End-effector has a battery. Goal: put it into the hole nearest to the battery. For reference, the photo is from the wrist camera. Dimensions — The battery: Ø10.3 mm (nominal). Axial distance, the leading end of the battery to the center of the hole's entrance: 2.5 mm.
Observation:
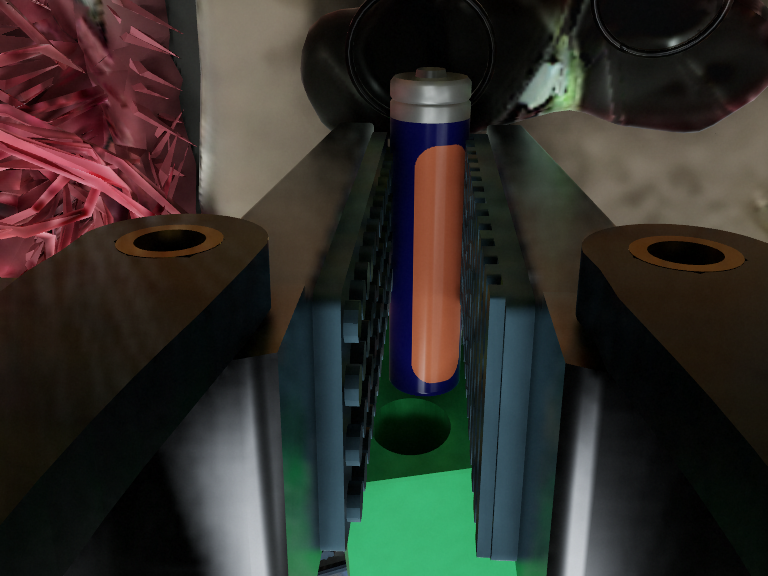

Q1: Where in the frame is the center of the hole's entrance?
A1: x=410, y=425
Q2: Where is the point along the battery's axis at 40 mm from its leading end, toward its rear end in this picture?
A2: x=430, y=104
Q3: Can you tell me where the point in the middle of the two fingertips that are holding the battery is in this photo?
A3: x=427, y=215
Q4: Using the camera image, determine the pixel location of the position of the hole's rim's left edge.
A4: x=370, y=425
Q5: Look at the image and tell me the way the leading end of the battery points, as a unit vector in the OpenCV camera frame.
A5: [0.00, 0.93, 0.37]
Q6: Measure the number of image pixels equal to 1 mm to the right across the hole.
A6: 7.1
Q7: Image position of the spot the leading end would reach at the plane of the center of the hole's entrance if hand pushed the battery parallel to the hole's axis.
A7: x=424, y=394
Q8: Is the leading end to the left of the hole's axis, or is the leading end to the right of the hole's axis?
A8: right
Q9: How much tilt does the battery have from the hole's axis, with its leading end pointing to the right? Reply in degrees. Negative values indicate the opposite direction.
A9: -1
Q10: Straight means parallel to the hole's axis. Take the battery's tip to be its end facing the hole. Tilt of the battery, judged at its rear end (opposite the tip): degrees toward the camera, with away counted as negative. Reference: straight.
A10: -14°
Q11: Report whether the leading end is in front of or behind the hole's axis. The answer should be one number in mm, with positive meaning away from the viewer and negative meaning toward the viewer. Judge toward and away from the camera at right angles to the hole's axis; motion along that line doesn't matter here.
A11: 6.5
